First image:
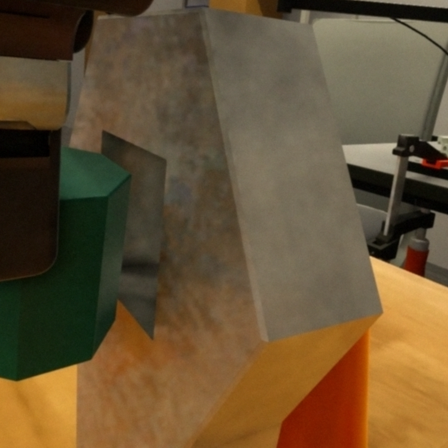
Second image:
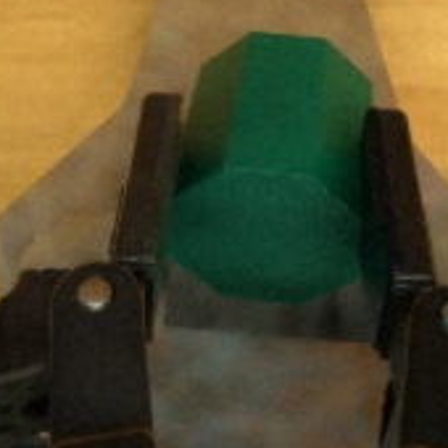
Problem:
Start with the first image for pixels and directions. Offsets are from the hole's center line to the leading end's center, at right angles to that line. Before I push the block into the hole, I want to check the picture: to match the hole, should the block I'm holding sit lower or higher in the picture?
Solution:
higher

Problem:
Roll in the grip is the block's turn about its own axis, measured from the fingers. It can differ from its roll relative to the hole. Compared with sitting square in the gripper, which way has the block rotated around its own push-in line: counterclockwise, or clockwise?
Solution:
It has rotated clockwise, by 6 degrees.

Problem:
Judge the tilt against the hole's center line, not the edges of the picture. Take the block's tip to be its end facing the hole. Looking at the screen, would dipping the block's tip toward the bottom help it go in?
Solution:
Yes

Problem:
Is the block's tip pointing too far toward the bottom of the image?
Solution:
No

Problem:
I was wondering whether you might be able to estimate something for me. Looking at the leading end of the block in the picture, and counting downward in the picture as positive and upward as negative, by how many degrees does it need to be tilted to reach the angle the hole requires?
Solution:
+3°

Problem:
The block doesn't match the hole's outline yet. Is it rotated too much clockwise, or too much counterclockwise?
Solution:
It's rotated too much clockwise.

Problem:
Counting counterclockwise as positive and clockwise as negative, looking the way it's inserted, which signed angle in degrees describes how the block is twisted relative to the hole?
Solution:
-6°

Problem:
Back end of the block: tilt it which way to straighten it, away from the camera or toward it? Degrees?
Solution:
Away from the camera, 6°

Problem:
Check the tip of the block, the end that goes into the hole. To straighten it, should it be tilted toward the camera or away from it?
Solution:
Toward the camera

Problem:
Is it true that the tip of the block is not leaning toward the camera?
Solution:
Yes

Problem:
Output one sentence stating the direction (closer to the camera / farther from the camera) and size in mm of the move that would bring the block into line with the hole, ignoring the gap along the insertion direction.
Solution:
Move it 1.2 mm closer to the camera.

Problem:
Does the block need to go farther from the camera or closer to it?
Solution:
Closer to the camera, by 1.2 mm.

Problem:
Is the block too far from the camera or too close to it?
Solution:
Too far from the camera, by 1.2 mm.
